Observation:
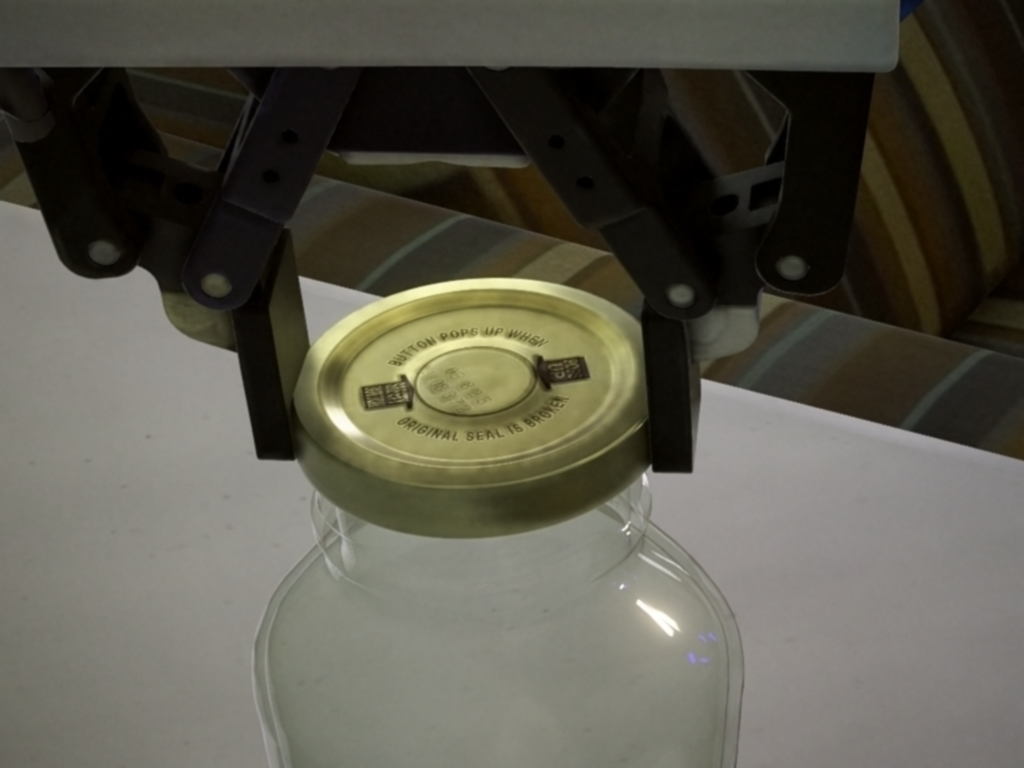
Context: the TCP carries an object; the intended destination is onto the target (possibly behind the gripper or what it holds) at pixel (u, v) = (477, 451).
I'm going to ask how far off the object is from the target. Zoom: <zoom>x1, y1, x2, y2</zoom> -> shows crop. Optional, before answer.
<zoom>190, 160, 780, 750</zoom>
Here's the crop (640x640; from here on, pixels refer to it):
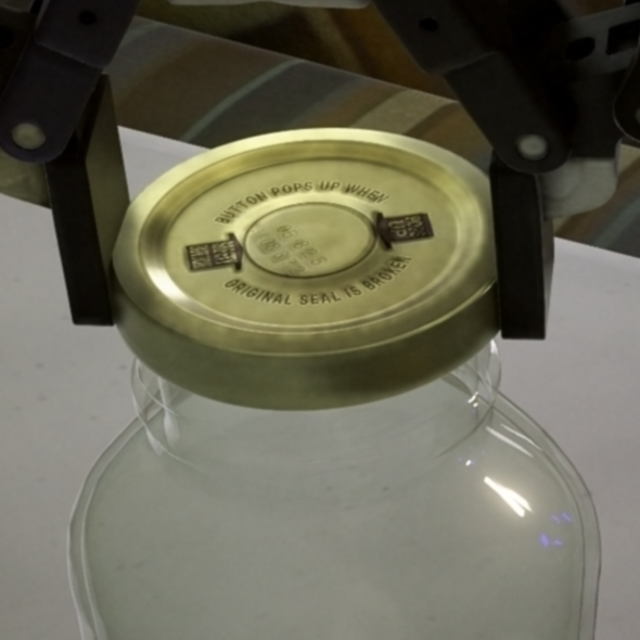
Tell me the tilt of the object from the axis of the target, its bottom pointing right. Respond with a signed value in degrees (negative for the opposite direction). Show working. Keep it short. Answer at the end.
Bottom at [315, 289]
10 mm back along its center line: [310, 238]
If it were straight, that would be at [311, 236]
The difference has a component of 1.0 px left
At about 6.24 px/mm, that's 1.0 / 6.24 = 0.2 mm
Its tail end leans asin(0.2 / 10) = 1° that way, so its bottom points right
Answer: 1
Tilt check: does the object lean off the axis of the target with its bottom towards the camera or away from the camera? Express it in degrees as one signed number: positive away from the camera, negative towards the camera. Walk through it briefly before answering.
If it were straight, the object would be seen about 59° from end-on
It's seen about 55° from end-on
Its tail end leans 59 - 55 = 4° towards the camera, so its bottom points away from the camera
Answer: 4
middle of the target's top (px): [311, 316]
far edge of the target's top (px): [306, 228]
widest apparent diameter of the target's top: 348 px
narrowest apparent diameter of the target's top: 181 px
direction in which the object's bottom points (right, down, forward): [0.07, 0.82, 0.56]
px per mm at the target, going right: 6.1
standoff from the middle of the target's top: 5.1 mm
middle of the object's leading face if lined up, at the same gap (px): [310, 289]
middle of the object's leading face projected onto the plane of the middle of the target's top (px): [317, 316]
